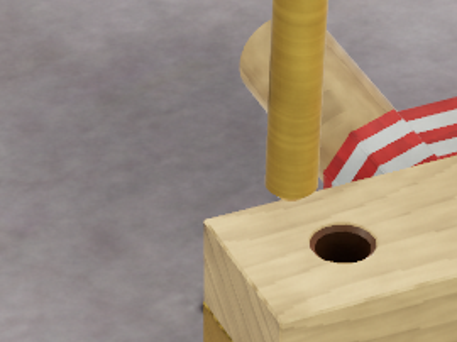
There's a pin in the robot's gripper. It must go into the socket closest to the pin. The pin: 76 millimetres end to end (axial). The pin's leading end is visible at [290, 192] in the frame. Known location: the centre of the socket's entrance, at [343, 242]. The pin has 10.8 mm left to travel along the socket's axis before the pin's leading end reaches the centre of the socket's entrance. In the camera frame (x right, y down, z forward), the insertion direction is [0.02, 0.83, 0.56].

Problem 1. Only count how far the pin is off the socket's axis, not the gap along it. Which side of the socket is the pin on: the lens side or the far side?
the lens side

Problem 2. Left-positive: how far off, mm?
6.1 mm

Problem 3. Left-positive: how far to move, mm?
-6.1 mm

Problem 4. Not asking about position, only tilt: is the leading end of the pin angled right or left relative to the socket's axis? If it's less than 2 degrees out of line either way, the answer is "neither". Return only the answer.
neither

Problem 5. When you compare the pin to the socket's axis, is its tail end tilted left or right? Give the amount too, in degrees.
Right, 2 degrees

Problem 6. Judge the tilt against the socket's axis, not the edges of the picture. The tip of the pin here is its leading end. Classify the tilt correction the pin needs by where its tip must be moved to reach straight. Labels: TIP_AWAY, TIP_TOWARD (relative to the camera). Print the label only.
TIP_TOWARD

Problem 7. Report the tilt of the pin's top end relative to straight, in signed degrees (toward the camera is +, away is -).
+2°

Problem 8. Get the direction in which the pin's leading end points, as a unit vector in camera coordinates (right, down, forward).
[-0.01, 0.80, 0.59]

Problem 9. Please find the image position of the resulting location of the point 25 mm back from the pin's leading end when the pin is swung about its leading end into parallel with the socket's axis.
[293, 3]

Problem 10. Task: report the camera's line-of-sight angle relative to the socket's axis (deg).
54 degrees
